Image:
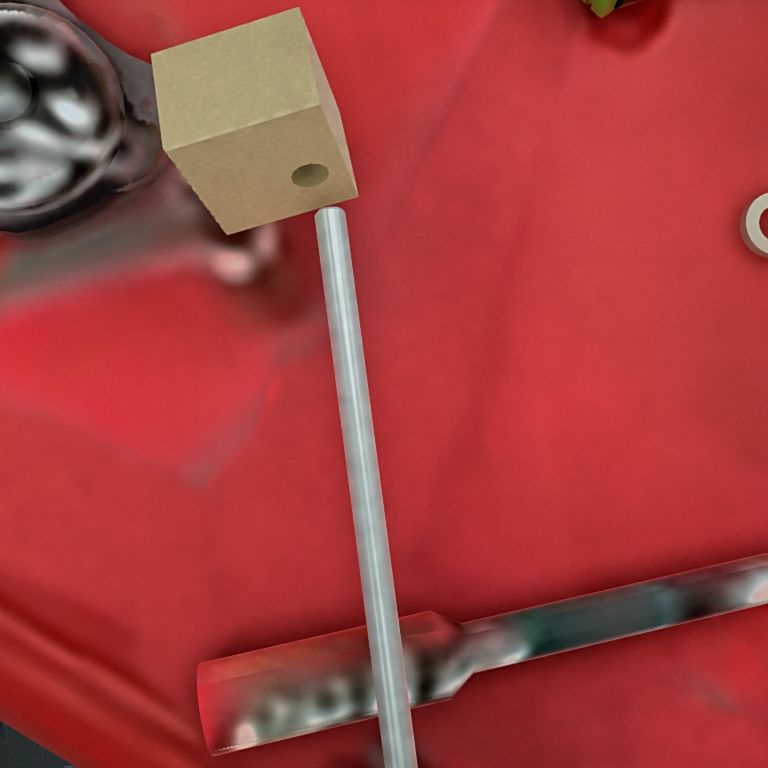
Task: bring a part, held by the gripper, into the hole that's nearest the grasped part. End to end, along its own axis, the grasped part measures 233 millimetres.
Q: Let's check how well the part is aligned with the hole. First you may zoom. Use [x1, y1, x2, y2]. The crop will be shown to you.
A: [210, 80, 440, 310]
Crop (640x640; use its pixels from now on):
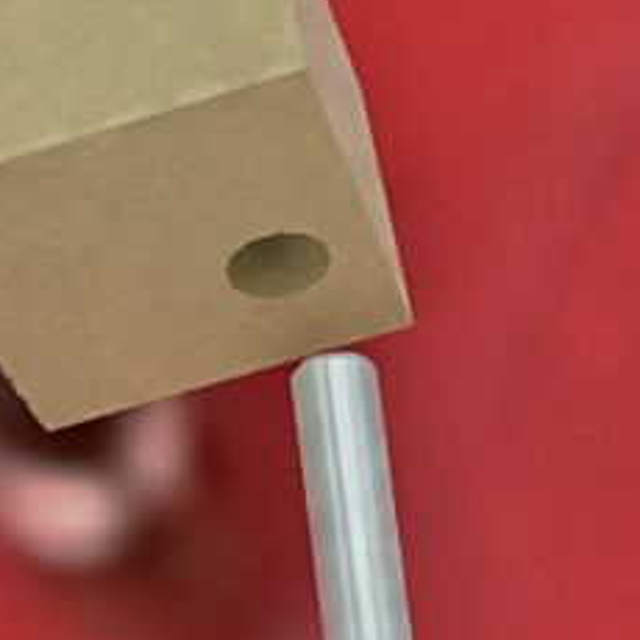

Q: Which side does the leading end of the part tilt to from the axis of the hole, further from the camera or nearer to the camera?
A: Nearer

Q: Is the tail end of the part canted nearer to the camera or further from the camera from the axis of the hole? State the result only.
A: Further

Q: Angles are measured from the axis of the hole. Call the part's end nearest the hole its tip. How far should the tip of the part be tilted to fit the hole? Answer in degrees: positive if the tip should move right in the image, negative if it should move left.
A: -5°

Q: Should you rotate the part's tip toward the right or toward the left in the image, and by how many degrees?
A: Toward the left, 5°

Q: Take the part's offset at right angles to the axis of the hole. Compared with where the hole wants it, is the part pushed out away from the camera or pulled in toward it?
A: Pushed out

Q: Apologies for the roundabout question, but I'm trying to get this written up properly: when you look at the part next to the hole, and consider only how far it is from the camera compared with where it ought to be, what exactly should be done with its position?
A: Move it closer to the camera

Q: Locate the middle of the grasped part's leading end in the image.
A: (332, 362)

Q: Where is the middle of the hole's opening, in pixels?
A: (278, 266)

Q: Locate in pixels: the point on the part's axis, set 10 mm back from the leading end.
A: (347, 481)

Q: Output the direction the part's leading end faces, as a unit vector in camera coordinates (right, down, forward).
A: [-0.13, -0.99, 0.09]

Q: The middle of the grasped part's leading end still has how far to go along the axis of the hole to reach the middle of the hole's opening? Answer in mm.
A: 9.7 mm

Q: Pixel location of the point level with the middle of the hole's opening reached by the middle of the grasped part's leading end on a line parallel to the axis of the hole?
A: (311, 265)

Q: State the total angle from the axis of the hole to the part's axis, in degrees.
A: 17°

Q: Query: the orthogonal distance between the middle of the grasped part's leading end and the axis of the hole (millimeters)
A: 2.9 mm
